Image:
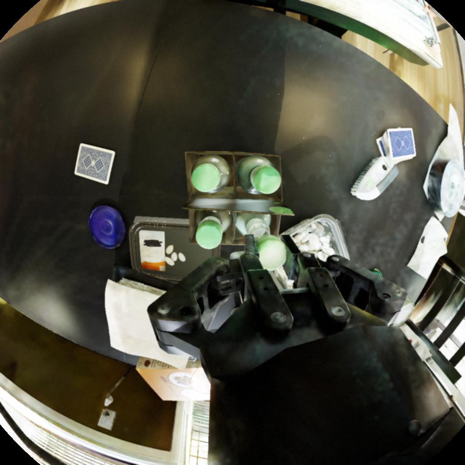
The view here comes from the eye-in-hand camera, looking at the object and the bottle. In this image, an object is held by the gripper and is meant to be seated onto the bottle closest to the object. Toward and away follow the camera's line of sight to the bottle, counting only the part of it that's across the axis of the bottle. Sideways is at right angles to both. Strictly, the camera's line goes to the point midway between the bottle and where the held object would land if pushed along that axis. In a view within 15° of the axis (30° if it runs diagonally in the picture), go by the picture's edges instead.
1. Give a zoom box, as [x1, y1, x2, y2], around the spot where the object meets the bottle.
[220, 190, 320, 290]
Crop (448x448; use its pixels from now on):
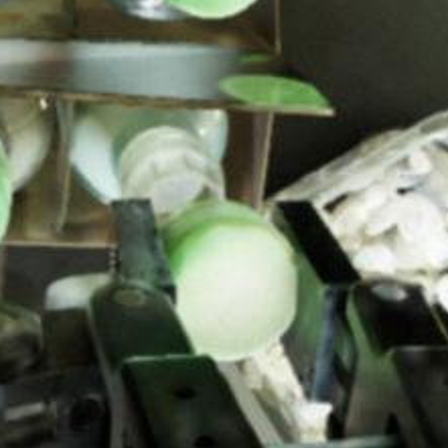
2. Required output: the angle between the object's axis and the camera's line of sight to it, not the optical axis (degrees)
17.2 degrees
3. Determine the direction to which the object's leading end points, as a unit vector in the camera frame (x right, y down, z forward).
[-0.02, -0.15, 0.99]
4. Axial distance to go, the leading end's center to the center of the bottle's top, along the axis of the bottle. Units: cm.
3.4 cm
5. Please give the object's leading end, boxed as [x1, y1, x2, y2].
[144, 199, 277, 331]
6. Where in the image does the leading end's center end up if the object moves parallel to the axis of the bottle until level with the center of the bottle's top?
(181, 201)
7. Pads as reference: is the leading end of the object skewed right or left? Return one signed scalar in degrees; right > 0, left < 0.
-0.2
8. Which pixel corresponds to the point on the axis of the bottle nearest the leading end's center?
(213, 281)
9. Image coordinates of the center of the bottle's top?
(183, 214)
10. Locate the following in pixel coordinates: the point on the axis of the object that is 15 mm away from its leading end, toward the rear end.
(227, 287)
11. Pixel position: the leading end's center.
(211, 266)
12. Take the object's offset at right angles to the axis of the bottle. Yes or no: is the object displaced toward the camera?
Yes
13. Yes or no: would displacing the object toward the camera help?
No
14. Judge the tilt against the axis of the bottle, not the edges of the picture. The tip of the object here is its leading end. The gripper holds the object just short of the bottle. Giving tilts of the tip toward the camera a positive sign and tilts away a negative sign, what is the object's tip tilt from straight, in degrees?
-9.9°
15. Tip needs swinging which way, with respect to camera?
Toward the camera.
